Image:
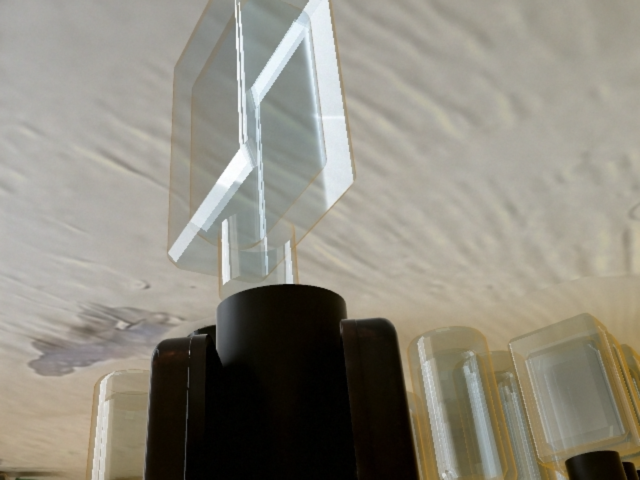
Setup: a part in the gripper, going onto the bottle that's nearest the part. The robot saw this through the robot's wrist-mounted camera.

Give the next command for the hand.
Swing the part's back end 5° towards the camera, pivoting on its leading end. Move the part 3.2 mm left and 3.5 mm away from the camera. Then slide it straight on.

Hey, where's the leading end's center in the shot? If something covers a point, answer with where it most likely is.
(281, 311)

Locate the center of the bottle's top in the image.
(259, 293)

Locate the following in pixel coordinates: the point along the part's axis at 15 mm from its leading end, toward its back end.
(286, 412)

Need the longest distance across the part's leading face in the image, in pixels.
130

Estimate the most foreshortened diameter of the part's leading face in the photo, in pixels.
50

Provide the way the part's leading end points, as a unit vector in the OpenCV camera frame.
[-0.07, -0.88, 0.46]

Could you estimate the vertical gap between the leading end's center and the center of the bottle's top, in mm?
5.1

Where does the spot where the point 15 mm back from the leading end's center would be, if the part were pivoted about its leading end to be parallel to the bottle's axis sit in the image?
(287, 409)

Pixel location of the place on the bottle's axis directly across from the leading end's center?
(260, 322)

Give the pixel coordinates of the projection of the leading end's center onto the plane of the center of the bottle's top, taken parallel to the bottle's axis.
(279, 281)

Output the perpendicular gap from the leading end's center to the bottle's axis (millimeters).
4.7
